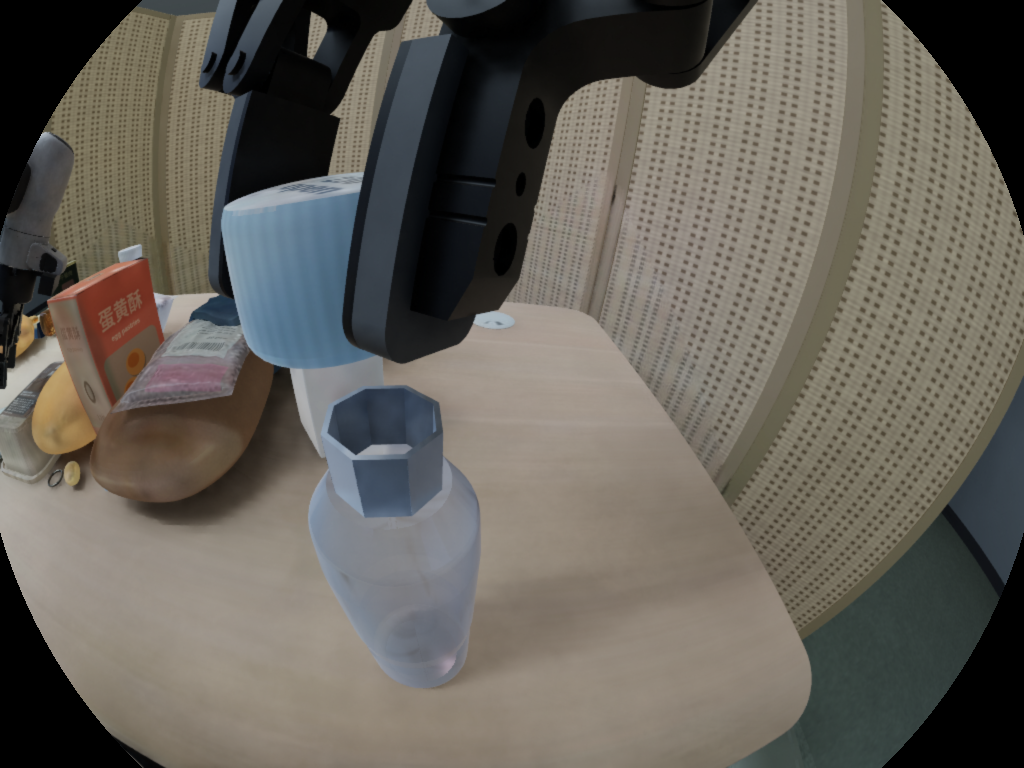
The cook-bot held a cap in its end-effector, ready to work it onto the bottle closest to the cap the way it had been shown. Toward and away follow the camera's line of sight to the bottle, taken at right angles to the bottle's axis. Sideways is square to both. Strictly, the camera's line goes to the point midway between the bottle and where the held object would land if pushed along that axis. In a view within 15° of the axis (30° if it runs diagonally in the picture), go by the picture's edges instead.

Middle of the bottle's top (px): (382, 417)
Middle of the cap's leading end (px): (339, 313)
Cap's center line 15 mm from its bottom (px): (327, 229)
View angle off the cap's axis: 65°
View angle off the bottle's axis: 53°
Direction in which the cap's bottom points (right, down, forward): [-0.08, 0.78, 0.61]
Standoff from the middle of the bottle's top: 27 mm
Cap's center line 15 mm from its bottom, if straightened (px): (336, 226)
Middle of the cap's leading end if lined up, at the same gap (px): (375, 302)
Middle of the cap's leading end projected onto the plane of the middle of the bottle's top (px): (353, 433)
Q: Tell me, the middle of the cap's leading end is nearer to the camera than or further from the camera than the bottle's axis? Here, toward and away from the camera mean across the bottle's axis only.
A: Nearer
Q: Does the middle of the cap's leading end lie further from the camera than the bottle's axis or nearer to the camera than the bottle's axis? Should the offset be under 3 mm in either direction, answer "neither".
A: Nearer
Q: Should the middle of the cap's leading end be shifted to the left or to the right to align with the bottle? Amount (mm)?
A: 7 mm right
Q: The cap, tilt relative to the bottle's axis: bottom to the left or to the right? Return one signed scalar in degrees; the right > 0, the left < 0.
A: 5
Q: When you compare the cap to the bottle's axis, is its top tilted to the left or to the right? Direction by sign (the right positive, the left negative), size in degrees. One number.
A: -5
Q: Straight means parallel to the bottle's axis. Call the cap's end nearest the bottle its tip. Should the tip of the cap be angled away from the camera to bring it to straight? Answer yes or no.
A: no
